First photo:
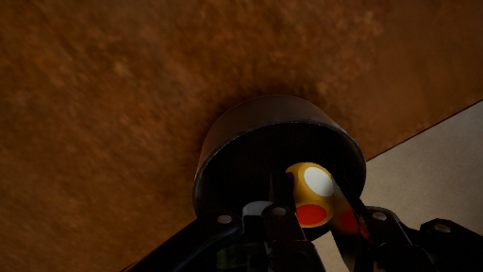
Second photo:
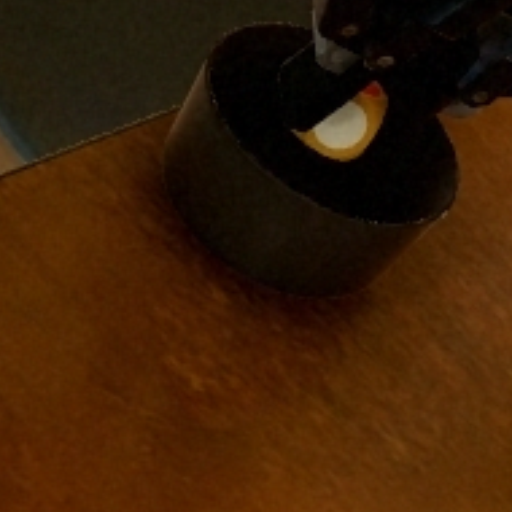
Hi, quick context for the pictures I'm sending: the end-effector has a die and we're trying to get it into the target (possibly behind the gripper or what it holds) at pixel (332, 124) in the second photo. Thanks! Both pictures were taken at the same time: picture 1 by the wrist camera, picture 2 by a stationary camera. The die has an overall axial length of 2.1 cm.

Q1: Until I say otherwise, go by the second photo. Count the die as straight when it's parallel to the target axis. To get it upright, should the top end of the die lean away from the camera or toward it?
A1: toward
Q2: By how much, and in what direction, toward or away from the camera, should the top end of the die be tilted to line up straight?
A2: 14° toward the camera
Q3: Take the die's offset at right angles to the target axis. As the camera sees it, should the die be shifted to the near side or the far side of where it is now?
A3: the far side
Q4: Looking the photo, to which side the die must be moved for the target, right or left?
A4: Right
